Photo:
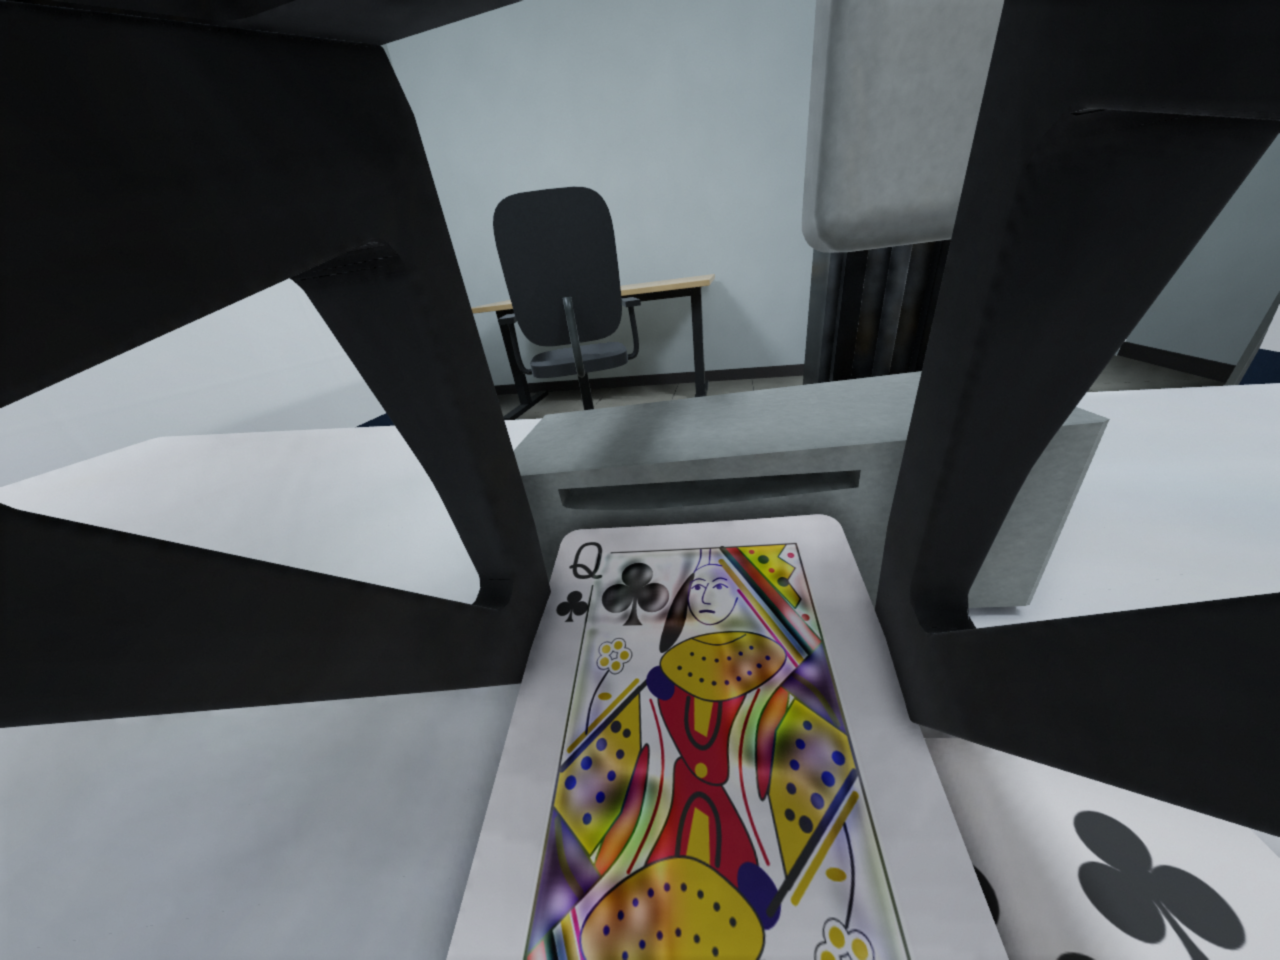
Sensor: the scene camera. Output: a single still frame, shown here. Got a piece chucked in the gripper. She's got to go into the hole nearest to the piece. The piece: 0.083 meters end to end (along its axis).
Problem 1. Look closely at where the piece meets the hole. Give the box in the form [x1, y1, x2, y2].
[200, 180, 980, 960]
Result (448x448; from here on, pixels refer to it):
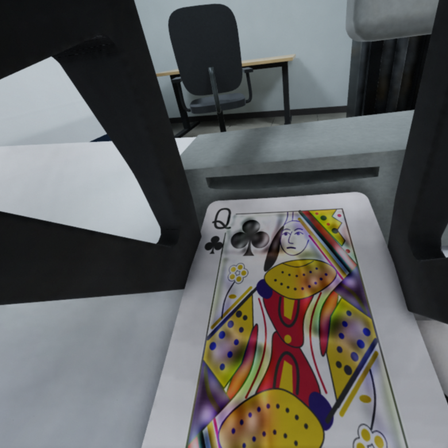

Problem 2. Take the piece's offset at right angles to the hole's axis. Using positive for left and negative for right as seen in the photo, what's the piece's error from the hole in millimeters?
+2 mm

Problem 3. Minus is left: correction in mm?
2 mm

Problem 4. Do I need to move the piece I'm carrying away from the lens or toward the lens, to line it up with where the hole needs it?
I need to move it toward the lens.

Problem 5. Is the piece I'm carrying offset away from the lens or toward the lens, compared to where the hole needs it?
It's offset away from the lens.

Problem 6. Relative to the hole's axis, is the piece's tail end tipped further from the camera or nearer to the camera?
Further

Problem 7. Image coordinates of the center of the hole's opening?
(288, 179)

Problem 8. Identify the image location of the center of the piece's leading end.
(282, 197)

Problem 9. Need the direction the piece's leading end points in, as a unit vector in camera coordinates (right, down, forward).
[0.07, -0.68, 0.73]

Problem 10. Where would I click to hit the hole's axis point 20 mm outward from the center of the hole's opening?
(292, 216)

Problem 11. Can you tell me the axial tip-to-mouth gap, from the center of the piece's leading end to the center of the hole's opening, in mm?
4 mm

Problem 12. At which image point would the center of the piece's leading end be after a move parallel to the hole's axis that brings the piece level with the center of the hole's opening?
(282, 191)
